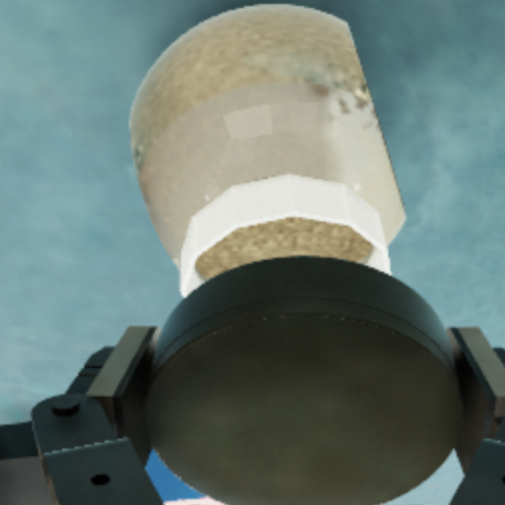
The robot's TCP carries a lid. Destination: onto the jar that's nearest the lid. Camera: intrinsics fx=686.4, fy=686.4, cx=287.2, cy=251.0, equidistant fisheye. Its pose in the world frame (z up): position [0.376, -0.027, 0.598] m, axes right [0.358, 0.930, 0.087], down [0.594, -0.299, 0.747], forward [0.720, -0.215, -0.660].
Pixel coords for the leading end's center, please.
(303, 374)
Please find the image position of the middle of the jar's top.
(288, 287)
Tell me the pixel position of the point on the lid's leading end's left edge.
(159, 380)
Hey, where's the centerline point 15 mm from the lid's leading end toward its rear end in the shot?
(303, 427)
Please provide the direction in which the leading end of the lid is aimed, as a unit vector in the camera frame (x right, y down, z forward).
[0.02, -0.58, 0.81]
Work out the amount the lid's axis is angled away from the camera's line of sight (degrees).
46 deg
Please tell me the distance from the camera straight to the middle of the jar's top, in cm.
18.8 cm
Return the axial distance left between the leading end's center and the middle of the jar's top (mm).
38.7 mm
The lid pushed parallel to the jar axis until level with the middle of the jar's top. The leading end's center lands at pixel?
(288, 243)
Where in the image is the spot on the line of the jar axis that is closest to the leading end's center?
(302, 413)
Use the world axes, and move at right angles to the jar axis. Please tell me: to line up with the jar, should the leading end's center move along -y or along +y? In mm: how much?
-y, 6.5 mm
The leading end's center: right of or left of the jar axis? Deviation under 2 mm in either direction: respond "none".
none
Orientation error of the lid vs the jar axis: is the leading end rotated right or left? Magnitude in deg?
right, 5 deg
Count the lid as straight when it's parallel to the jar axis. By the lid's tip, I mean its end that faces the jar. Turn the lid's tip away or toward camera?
toward
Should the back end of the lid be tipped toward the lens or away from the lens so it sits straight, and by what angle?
Away from the lens, 13°
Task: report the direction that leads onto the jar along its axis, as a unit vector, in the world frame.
[0.00, 0.00, -1.00]
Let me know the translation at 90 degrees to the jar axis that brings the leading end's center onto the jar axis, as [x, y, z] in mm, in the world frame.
[16.7, -6.5, 0.0]
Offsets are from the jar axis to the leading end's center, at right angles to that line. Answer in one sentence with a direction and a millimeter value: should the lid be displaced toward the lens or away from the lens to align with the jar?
It should be displaced 17.9 mm away from the lens.
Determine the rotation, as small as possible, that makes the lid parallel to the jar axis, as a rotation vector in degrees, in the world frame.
[-1, 14, 0]
